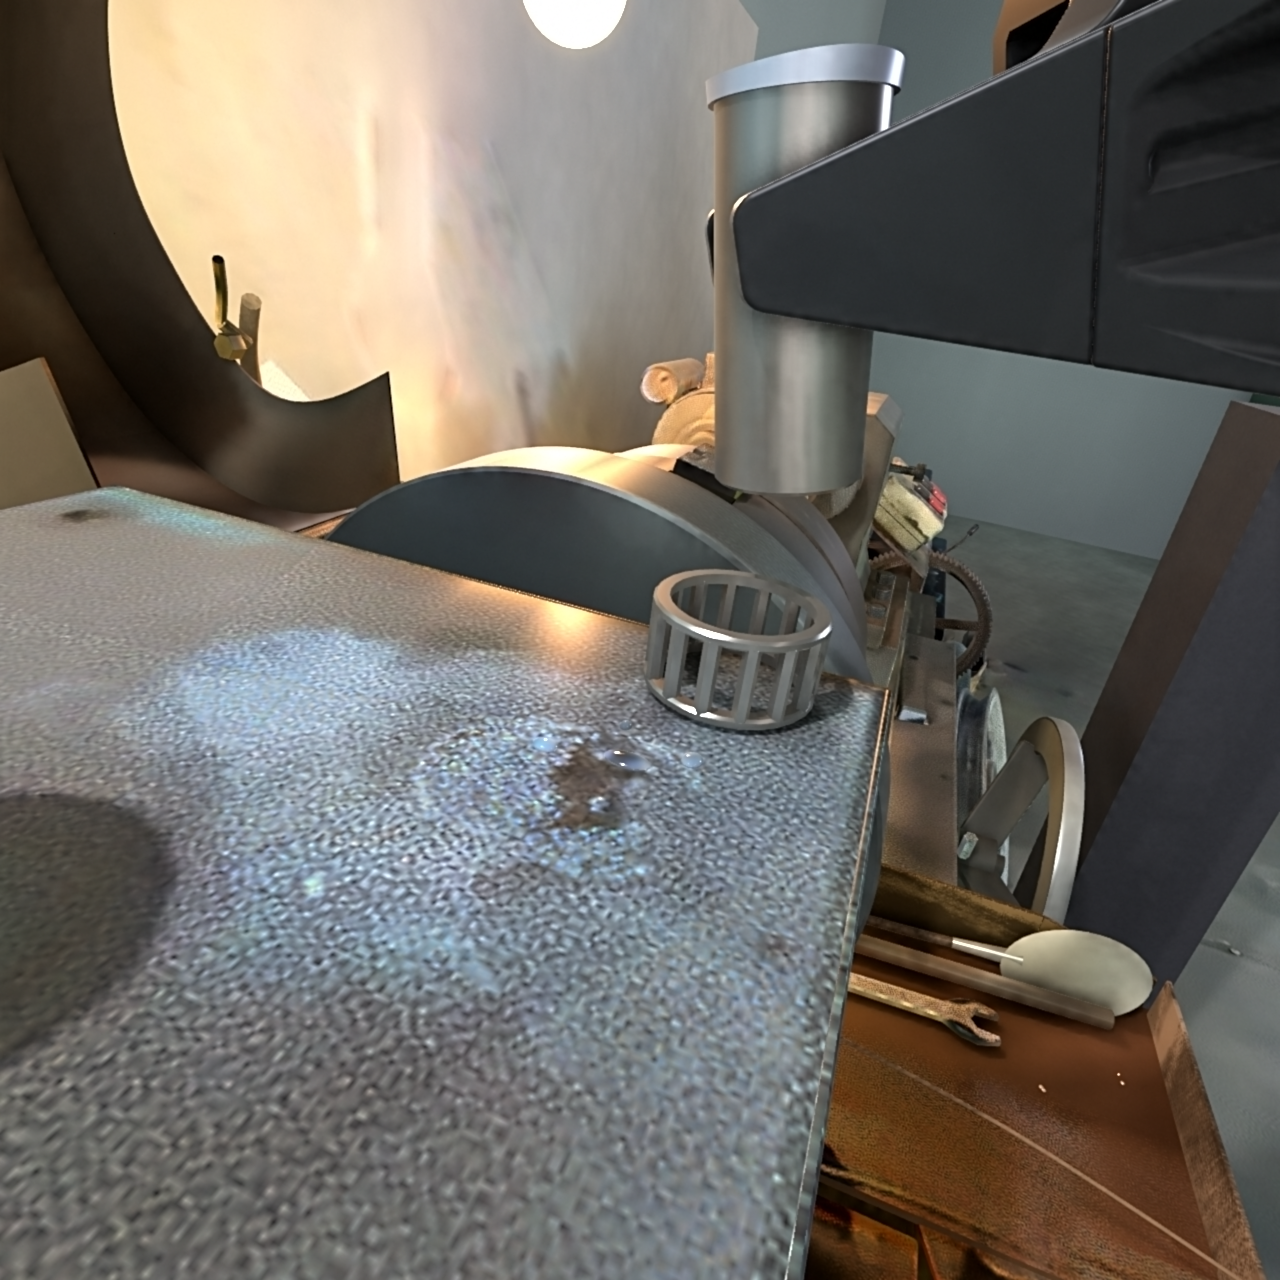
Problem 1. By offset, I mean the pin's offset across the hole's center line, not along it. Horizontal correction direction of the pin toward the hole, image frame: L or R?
L

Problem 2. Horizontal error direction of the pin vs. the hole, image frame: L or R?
R

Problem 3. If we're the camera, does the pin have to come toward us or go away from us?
toward us

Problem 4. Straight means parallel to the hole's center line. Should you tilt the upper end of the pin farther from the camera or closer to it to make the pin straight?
farther

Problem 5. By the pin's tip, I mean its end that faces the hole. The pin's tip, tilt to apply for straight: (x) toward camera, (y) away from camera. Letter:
x

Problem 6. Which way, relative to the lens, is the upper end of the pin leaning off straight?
Toward the lens

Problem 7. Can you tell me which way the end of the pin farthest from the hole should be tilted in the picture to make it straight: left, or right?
Right

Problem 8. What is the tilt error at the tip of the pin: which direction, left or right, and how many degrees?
Right, 9°
